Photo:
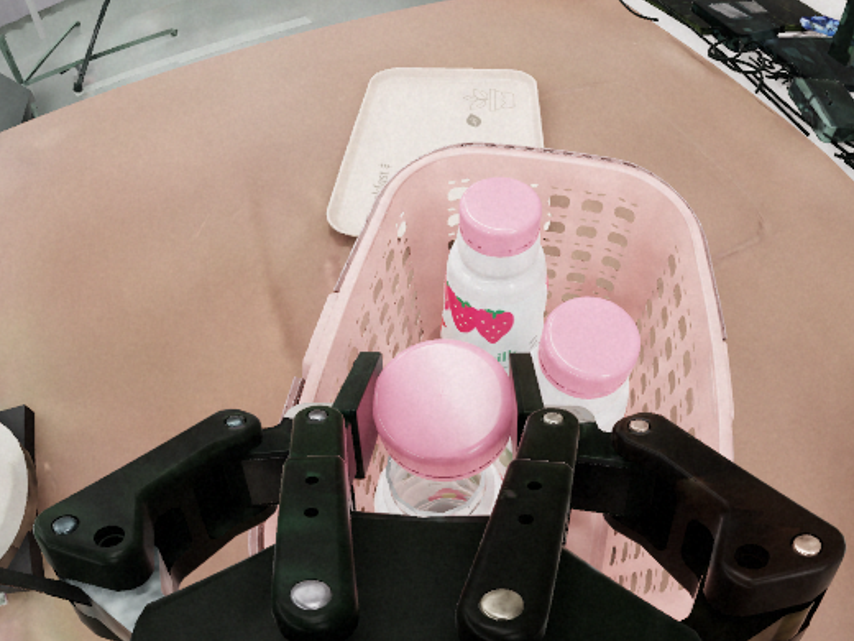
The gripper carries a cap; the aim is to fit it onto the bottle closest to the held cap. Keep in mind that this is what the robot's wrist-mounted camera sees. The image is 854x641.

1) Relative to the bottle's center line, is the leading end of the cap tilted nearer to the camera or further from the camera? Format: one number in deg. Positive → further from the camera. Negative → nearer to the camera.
-1
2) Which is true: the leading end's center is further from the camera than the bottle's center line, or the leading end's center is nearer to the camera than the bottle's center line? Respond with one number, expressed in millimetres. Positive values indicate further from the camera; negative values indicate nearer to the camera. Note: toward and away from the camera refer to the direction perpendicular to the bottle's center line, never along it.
+6.9
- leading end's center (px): [445, 418]
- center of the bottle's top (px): [435, 469]
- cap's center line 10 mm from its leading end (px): [443, 405]
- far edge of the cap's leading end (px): [438, 362]
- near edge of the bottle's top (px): [441, 516]
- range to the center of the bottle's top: 18.9 cm
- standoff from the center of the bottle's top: 28.3 mm
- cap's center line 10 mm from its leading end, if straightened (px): [444, 405]
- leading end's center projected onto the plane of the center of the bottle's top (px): [447, 449]
